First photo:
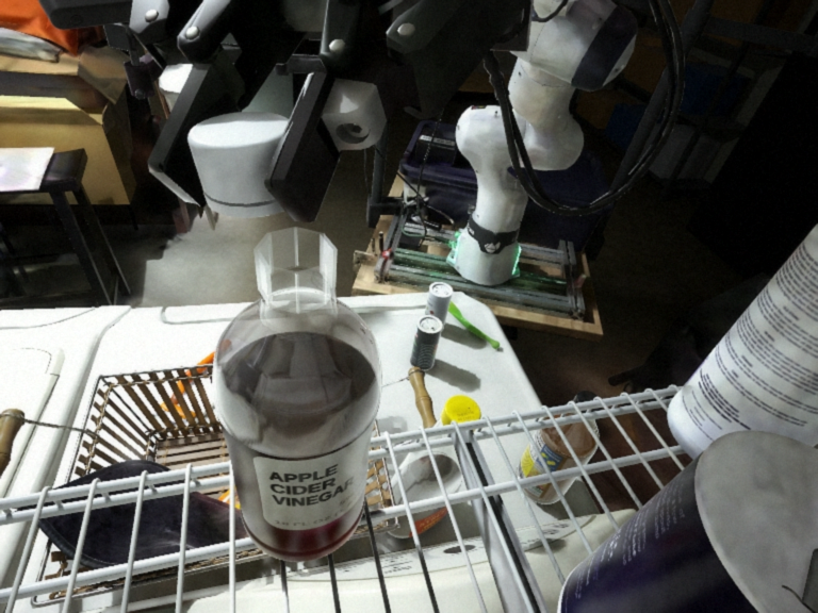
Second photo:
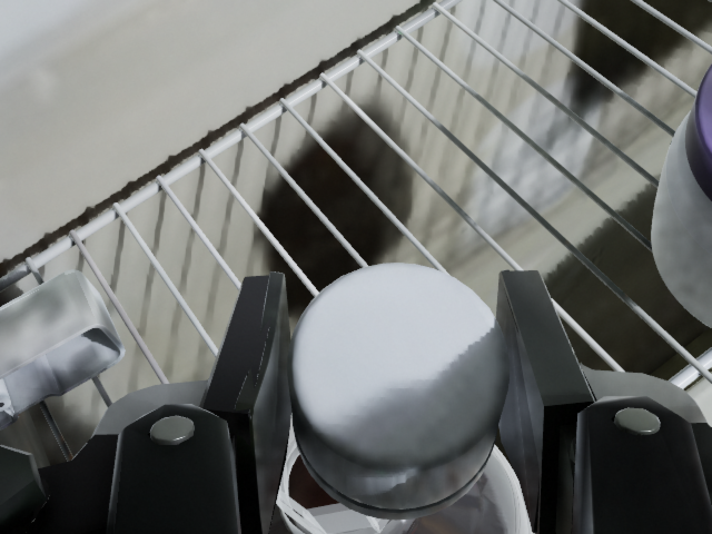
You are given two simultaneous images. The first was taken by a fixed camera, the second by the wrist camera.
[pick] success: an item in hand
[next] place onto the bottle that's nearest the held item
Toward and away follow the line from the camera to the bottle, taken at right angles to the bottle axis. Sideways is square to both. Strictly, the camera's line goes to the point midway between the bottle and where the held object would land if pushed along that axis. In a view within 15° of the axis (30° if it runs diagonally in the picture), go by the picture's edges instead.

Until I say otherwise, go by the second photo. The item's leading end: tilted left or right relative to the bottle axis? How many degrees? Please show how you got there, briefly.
Leading end at (394, 415)
20 mm back along its center line: (393, 359)
If it were straight, that would be at (375, 361)
The difference has a component of 17.2 px right
At about 7.48 px/mm, that's 17.2 / 7.48 = 2.3 mm
Its tail end leans asin(2.3 / 20) = 7° that way, so its leading end points left
So: 7° left
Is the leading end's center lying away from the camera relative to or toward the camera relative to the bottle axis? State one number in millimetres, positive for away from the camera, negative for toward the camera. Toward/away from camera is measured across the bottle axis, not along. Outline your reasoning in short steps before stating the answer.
The second photo: leading end at (394, 415), bottle at (325, 441)
The first photo: leading end at (258, 193), bottle at (296, 248)
Let g be the gap along the axis, d the offset away from the second photo's camera, and s the offset to the right in the second photo
s ≈ 11.9 mm
In the second photo it looks -2.2 mm out along the axis: 0.38 g + 0.92 d - 0.1 s = -2.2
In the first photo it looks 17.5 mm out along the axis: 0.82 g - 0.57 d + 0.07 s = 17.5
Solving: g = 15.2 mm, d = -7.4 mm
So: -7.4
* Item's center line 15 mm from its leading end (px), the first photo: (248, 146)
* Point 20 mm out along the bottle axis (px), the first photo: (294, 194)
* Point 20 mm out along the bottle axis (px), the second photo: (299, 397)
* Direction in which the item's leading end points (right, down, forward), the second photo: [0.05, 0.53, 0.85]
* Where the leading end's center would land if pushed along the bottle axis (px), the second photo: (406, 448)
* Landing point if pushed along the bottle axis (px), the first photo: (262, 233)
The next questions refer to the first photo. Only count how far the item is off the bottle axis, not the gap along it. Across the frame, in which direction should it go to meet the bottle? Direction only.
right
